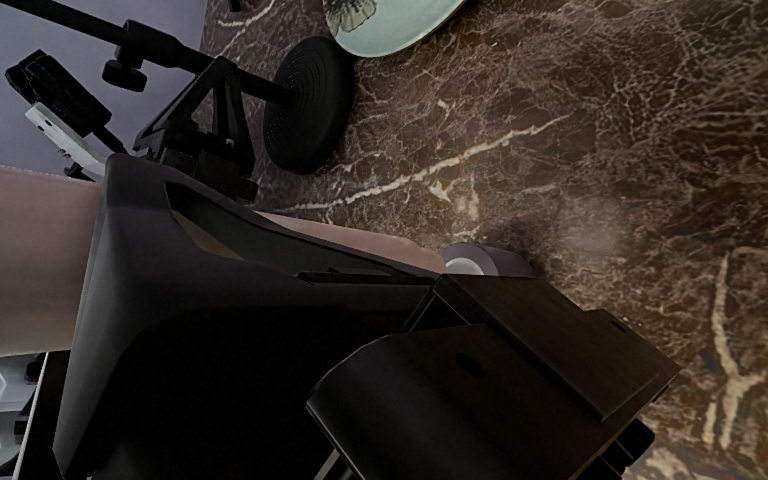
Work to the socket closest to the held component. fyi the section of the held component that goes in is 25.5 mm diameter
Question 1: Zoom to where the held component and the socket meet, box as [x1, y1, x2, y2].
[350, 180, 520, 350]
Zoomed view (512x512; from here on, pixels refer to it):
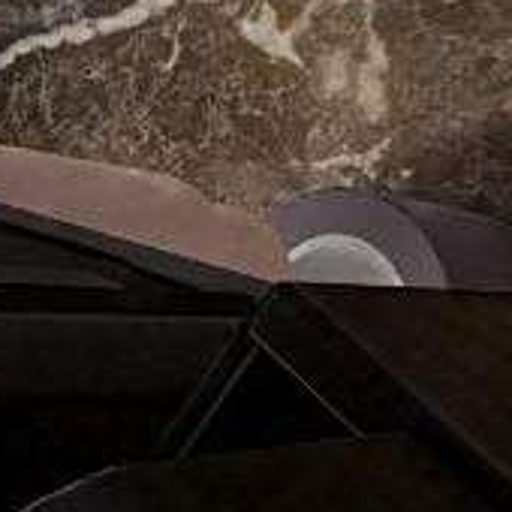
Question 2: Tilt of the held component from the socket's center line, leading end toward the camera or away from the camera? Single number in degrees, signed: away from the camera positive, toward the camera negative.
13
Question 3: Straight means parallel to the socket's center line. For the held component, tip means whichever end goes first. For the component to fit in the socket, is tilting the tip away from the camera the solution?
No
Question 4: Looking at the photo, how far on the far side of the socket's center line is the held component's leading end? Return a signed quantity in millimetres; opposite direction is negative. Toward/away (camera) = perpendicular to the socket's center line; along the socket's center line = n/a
-6
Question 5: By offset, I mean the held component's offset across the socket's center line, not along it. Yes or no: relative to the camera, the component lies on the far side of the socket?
No
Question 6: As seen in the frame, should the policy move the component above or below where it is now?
Below
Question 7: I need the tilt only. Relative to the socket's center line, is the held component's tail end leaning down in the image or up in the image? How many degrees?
Down, 3 degrees
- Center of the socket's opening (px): [328, 335]
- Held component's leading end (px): [221, 294]
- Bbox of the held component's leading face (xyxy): [147, 205, 300, 383]
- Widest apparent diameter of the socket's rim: 180 px
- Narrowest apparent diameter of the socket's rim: 141 px
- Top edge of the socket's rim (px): [337, 245]
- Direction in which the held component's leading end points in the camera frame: [0.57, 0.08, 0.81]
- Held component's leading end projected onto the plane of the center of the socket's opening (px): [362, 311]
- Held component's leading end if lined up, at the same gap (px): [187, 320]
